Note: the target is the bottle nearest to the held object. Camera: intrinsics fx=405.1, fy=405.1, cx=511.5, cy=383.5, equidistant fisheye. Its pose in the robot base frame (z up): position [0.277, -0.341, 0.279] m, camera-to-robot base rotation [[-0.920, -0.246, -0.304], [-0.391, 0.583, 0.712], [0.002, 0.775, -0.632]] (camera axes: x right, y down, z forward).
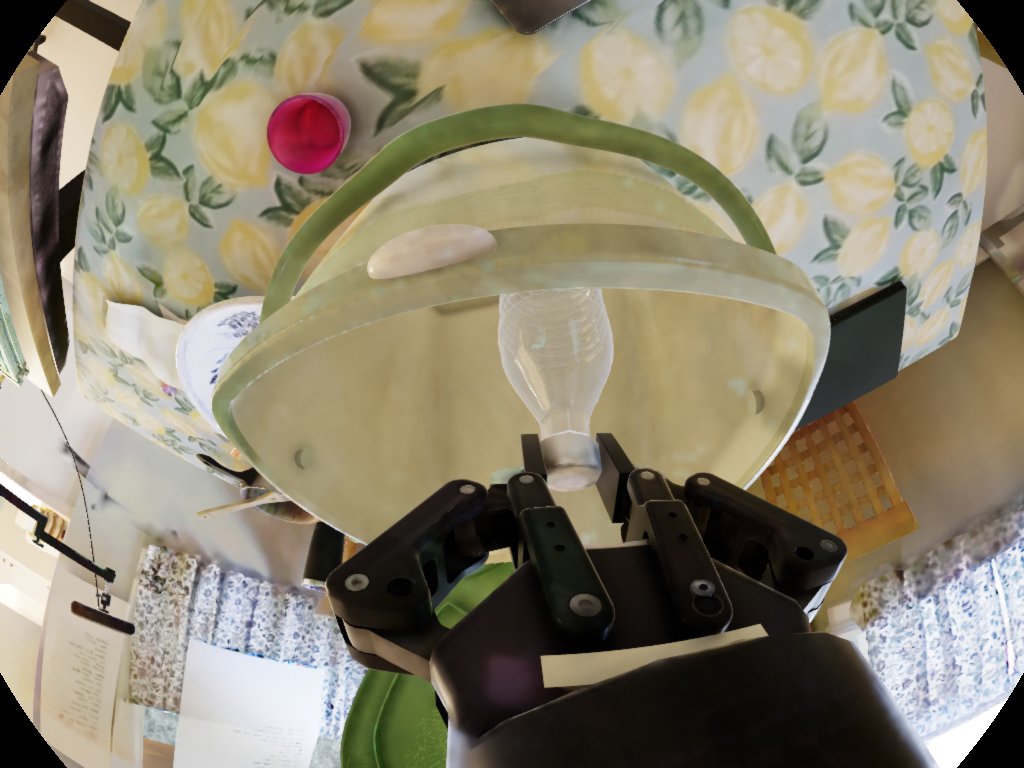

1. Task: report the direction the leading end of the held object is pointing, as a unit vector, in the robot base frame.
[0.01, -0.01, -1.00]
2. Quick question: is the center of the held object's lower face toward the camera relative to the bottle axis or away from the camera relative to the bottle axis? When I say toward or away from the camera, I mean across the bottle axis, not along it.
toward
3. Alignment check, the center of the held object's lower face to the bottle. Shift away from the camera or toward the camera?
away
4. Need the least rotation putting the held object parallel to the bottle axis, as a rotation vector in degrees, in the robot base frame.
[0, 1, 0]
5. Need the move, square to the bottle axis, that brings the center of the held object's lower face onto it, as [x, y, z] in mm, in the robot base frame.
[-5.6, 8.4, 0.0]
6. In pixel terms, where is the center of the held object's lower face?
[566, 449]
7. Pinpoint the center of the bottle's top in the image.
[566, 443]
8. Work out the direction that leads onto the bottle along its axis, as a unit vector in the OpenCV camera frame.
[0.00, -0.77, 0.63]
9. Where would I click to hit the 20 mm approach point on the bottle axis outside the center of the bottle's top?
[569, 483]
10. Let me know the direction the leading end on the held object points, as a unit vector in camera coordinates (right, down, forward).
[-0.01, -0.78, 0.62]
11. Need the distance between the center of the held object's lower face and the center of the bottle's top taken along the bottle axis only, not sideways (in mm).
8.4
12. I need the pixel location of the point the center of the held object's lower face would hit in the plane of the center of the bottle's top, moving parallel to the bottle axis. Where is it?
[564, 432]
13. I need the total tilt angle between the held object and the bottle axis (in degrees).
1
